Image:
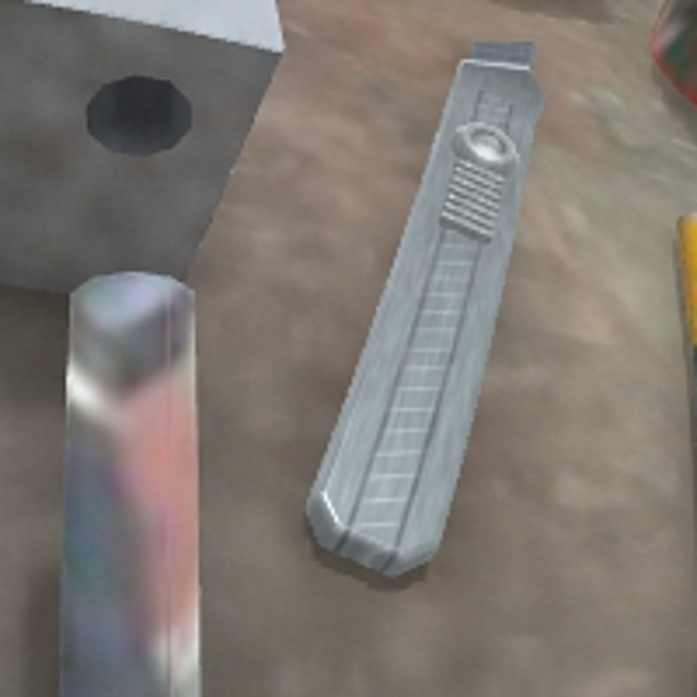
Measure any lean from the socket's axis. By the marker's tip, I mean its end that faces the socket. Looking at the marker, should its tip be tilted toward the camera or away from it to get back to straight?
away

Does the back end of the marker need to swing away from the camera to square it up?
No

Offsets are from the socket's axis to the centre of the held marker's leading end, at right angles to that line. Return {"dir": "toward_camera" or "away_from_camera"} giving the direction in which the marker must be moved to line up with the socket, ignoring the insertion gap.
{"dir": "away_from_camera"}

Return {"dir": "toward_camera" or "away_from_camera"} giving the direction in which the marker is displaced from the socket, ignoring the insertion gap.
{"dir": "toward_camera"}

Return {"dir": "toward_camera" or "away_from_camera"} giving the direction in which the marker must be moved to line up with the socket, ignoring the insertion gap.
{"dir": "away_from_camera"}
